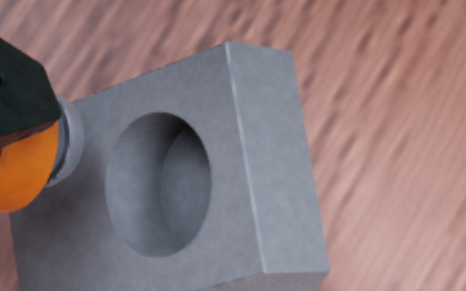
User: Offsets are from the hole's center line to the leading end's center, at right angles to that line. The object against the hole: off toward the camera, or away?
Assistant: away
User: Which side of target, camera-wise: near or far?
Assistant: Far.
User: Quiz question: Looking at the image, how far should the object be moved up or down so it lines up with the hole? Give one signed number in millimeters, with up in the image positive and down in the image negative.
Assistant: -8.9 mm
